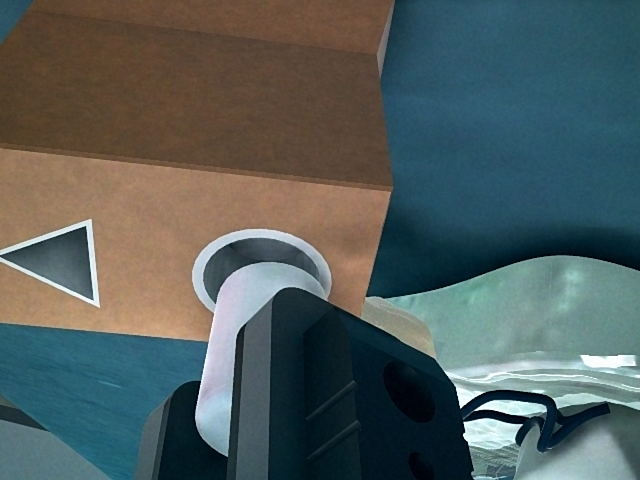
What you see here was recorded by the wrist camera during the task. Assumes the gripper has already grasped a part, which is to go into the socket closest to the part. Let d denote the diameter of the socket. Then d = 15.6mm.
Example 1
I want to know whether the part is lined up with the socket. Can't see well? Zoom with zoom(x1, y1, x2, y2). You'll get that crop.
zoom(180, 190, 430, 440)
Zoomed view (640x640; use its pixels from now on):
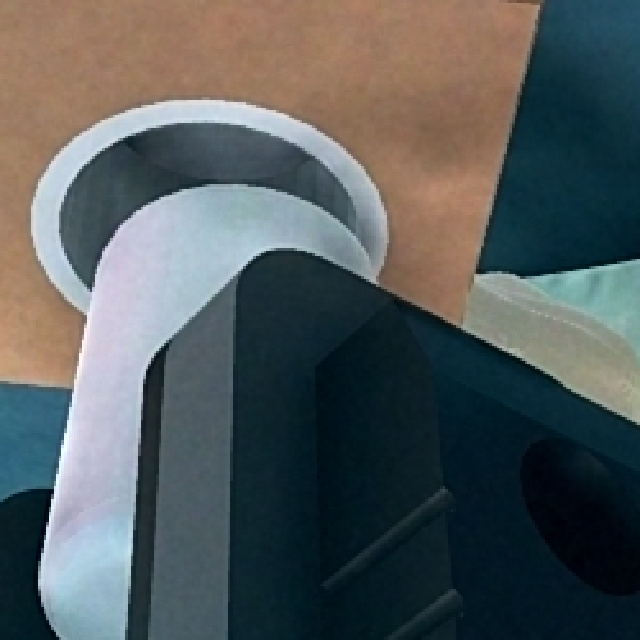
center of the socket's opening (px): (210,235)
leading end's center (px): (239,277)
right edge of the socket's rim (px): (359,247)
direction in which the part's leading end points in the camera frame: [0.03, -0.65, 0.76]

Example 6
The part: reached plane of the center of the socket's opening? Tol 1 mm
yes
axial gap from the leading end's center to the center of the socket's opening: 1 mm
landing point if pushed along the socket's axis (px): (240,267)

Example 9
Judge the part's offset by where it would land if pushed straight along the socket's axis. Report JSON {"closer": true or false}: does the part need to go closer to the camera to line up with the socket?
{"closer": true}

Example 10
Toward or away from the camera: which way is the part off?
Away from the camera

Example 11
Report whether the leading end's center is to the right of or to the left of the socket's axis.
right

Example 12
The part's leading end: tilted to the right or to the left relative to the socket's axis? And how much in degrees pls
right, 1°
